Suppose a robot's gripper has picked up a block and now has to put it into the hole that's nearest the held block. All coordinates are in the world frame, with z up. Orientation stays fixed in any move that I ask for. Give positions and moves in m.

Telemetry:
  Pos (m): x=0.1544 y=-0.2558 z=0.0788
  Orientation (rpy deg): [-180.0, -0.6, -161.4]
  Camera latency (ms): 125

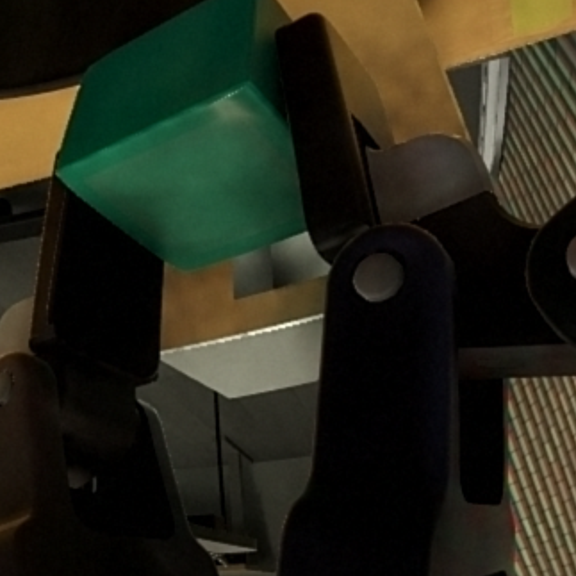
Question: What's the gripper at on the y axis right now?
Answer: -0.2558 m
